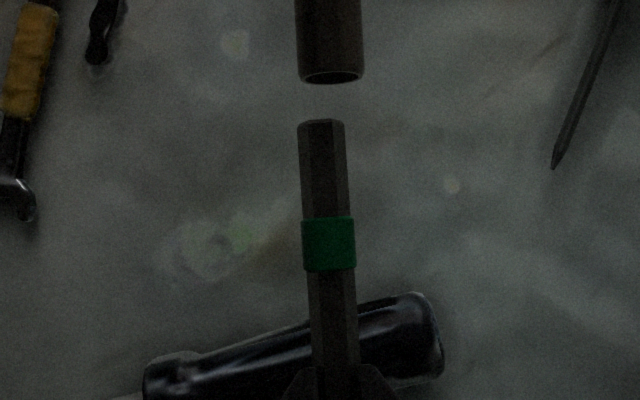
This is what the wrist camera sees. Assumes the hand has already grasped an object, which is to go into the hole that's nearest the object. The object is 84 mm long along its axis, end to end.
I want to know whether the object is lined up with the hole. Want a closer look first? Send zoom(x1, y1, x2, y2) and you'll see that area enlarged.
zoom(160, 10, 440, 290)
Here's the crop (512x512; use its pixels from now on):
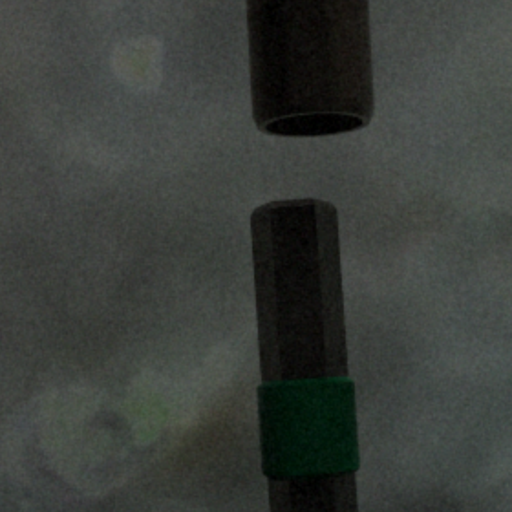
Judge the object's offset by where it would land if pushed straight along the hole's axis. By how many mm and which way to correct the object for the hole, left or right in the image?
2.6 mm right
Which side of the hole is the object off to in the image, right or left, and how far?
Left, 2.6 mm
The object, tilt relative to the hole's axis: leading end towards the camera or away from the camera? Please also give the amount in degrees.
Away, 1°
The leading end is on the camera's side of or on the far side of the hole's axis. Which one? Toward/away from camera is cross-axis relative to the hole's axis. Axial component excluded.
Far side
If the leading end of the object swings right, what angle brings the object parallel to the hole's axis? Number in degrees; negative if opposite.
1
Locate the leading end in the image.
(292, 205)
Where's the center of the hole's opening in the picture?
(314, 125)
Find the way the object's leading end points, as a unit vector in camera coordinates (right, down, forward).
[-0.07, -1.00, 0.03]
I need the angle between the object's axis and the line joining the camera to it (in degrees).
80°
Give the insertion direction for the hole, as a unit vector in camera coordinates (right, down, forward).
[-0.05, -1.00, 0.01]
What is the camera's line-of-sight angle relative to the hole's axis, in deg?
78°
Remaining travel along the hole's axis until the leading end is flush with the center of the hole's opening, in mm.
7.2 mm
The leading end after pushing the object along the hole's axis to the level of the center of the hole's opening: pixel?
(289, 137)
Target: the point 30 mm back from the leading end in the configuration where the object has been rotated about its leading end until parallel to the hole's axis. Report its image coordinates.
(308, 489)
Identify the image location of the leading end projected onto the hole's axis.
(318, 196)
